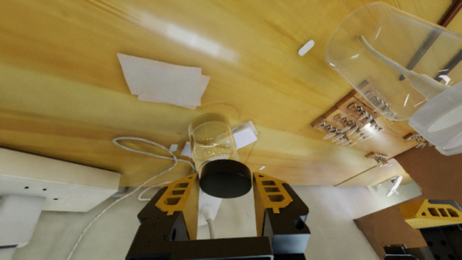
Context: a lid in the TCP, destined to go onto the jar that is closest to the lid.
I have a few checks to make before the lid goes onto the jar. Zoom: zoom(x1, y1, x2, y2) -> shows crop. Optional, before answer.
zoom(180, 120, 290, 230)
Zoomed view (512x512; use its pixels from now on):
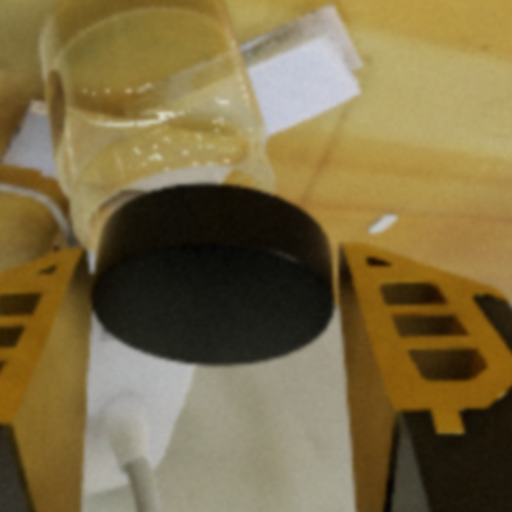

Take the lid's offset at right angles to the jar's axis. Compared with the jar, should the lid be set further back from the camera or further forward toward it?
Further back

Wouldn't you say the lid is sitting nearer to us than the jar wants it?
Yes

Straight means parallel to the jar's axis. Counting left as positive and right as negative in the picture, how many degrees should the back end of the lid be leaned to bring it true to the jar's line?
-15°

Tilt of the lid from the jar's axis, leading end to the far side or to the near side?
far side

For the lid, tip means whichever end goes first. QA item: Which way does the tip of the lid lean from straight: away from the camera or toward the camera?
The tip leans 9° away from the camera.

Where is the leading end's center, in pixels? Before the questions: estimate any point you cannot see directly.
(215, 251)

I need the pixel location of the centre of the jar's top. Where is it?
(178, 216)

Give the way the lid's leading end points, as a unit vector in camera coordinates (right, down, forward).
[0.02, -0.70, 0.72]

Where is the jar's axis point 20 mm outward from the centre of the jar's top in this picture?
(198, 302)

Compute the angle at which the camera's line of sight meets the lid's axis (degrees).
59°

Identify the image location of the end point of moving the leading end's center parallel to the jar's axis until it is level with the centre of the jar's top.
(202, 202)
